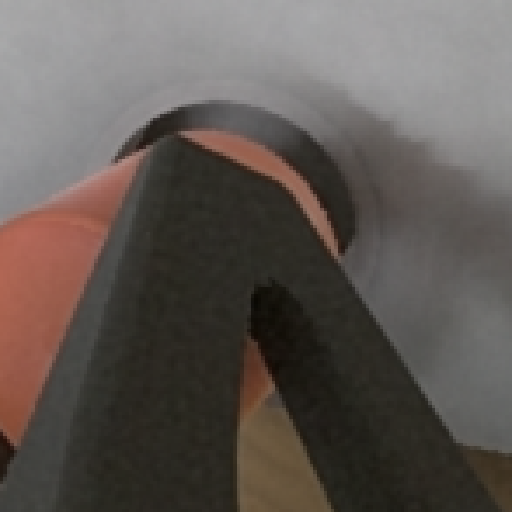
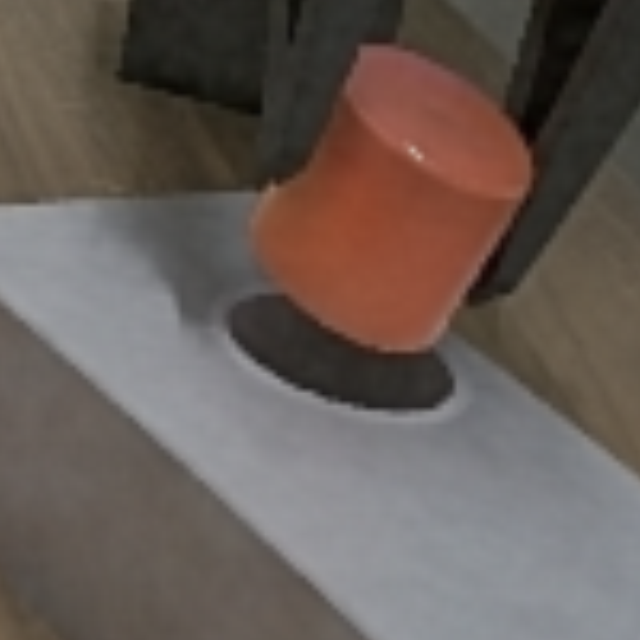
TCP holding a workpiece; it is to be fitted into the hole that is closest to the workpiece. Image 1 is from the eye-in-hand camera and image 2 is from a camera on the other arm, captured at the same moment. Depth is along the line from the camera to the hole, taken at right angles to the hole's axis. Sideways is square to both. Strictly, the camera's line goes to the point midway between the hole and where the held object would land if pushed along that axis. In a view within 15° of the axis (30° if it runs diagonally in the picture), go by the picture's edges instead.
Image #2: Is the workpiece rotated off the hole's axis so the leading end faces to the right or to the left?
left
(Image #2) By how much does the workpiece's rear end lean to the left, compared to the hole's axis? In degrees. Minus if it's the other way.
-15
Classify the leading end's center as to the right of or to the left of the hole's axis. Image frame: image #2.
left
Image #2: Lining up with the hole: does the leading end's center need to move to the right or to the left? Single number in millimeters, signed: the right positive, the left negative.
1.8
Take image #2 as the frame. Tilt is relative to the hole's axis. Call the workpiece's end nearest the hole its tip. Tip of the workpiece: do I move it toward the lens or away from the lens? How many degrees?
Toward the lens, 9°
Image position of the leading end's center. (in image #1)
(220, 253)
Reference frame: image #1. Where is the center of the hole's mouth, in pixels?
(225, 227)
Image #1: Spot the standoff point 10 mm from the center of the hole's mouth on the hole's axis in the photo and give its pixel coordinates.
(206, 261)
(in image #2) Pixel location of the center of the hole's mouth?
(340, 350)
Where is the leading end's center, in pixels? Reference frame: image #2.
(346, 273)
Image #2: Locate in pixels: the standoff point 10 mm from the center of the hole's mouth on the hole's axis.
(360, 277)
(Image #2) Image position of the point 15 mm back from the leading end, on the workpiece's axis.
(402, 180)
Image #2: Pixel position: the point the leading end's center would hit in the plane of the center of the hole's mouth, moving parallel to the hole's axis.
(327, 345)
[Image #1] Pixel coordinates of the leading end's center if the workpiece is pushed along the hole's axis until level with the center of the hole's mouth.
(238, 220)
